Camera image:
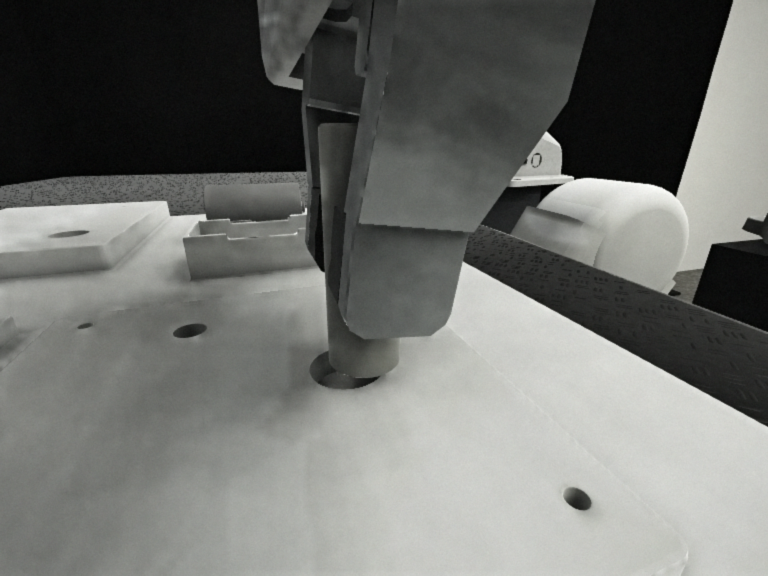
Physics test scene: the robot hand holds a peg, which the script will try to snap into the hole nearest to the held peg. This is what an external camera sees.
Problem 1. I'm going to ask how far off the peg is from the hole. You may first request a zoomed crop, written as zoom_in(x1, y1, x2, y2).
zoom_in(310, 250, 510, 450)
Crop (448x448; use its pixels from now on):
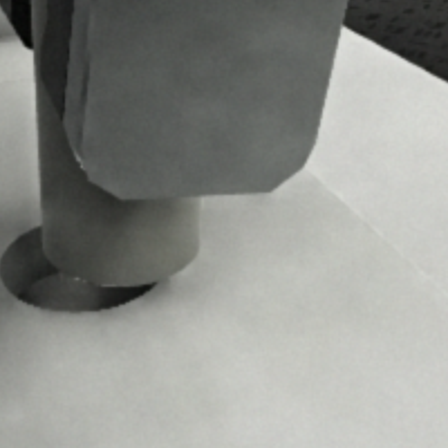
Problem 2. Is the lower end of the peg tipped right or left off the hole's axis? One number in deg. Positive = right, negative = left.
-1
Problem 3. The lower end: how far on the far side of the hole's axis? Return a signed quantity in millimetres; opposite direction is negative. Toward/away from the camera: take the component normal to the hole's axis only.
-1.4
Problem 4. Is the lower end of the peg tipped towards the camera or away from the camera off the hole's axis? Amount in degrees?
Away, 1°
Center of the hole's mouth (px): [83, 258]
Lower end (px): [122, 242]
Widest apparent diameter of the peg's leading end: 159 px
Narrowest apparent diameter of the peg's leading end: 88 px
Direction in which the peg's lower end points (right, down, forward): [-0.02, 0.93, 0.38]
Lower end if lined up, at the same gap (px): [82, 236]
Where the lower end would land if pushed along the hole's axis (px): [122, 264]
